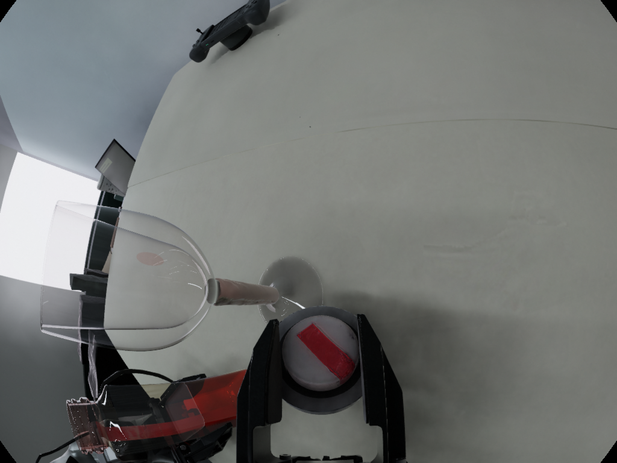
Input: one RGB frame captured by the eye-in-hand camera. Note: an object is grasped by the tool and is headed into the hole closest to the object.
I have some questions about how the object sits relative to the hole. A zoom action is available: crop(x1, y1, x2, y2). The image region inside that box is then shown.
crop(230, 270, 380, 420)
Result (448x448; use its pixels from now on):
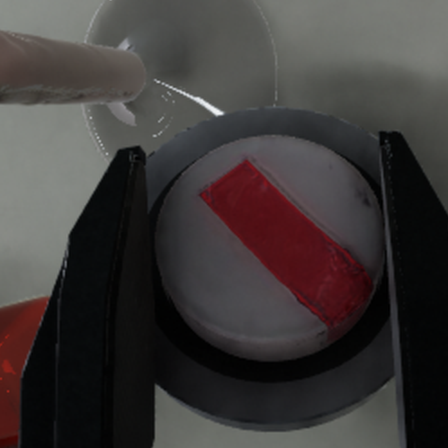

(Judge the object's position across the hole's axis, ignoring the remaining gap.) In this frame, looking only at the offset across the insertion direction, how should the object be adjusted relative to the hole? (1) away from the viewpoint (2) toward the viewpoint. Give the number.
1

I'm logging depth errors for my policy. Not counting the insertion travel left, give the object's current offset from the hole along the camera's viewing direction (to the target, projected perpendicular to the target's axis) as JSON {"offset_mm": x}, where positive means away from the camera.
{"offset_mm": -2}

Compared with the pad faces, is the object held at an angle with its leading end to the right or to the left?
Left

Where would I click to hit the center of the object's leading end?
[272, 259]

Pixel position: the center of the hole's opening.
[271, 254]

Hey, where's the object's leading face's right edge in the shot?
[379, 250]

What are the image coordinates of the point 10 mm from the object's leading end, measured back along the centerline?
[270, 241]

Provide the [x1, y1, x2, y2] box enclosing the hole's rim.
[159, 155, 383, 361]

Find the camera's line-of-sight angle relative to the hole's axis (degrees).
18

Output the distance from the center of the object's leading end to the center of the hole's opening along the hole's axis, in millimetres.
3

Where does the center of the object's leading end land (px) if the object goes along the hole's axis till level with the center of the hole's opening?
[272, 263]

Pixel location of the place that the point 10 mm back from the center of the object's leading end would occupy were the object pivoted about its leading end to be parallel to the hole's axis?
[271, 242]
